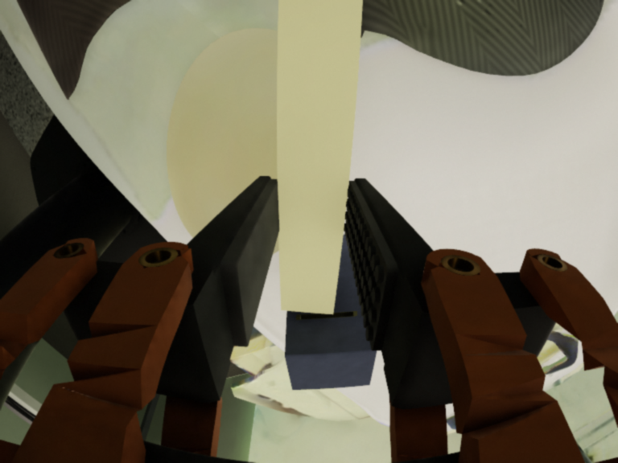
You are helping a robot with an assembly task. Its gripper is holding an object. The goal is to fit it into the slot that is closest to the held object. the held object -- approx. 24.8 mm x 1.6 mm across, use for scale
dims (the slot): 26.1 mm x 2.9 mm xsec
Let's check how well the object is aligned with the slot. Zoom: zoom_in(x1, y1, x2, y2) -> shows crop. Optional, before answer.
zoom_in(160, 100, 430, 370)
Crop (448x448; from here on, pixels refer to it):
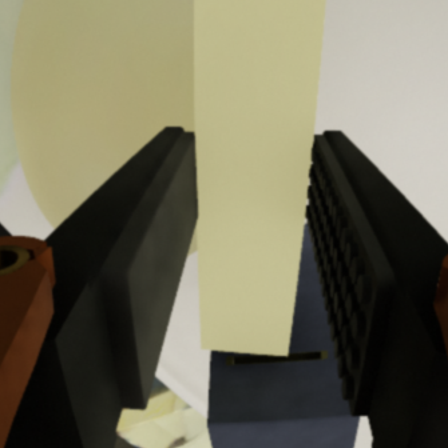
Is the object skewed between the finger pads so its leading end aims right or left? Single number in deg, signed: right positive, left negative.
-1
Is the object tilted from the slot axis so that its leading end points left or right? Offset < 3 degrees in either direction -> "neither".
left
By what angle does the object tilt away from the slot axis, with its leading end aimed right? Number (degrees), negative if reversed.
-5
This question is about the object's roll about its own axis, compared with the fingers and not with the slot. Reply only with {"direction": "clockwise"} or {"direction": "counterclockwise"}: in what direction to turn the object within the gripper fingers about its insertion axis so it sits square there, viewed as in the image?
{"direction": "counterclockwise"}
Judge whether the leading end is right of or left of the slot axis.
left
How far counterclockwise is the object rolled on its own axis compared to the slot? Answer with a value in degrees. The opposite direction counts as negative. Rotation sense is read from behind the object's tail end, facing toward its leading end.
-6
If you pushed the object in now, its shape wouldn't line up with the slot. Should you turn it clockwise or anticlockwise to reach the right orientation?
Turn it anticlockwise.
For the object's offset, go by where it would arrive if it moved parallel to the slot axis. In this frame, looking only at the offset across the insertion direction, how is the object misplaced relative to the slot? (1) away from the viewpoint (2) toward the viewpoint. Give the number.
2
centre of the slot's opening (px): [277, 358]
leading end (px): [244, 351]
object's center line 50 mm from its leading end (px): [251, 201]
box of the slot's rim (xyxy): [233, 351, 321, 364]
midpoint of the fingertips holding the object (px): [252, 177]
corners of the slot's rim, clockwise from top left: [233, 356], [320, 351], [321, 358], [233, 364]
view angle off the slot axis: 41 degrees
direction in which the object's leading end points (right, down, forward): [-0.03, 0.84, 0.54]
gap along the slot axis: 5.3 mm
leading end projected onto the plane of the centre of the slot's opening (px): [245, 363]
